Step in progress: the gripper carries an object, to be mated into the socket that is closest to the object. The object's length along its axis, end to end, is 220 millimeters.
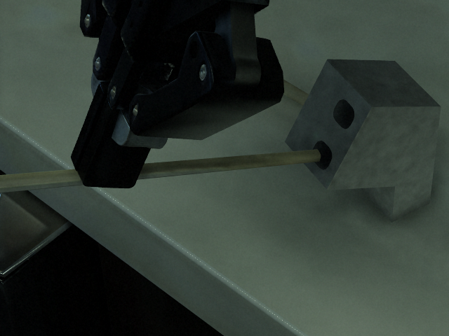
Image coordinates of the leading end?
(317, 155)
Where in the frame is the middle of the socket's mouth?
(321, 155)
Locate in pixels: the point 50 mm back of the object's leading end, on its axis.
(203, 165)
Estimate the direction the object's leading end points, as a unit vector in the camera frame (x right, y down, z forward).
[0.91, -0.08, 0.40]
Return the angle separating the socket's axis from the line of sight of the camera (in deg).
46°
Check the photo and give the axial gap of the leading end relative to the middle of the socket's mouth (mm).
2.4 mm
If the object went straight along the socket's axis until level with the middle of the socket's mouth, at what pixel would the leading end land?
(322, 155)
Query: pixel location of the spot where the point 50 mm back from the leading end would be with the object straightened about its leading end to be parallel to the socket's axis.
(222, 158)
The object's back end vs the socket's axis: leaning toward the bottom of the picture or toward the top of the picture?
Down
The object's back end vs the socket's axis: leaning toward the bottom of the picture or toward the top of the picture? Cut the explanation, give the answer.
Down
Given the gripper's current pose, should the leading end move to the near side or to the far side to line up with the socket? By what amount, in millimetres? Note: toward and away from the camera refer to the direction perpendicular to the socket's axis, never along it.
Far side, 0.2 mm
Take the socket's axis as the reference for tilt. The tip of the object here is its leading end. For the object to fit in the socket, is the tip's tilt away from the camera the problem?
No
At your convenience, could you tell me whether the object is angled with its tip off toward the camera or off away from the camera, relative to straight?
Toward
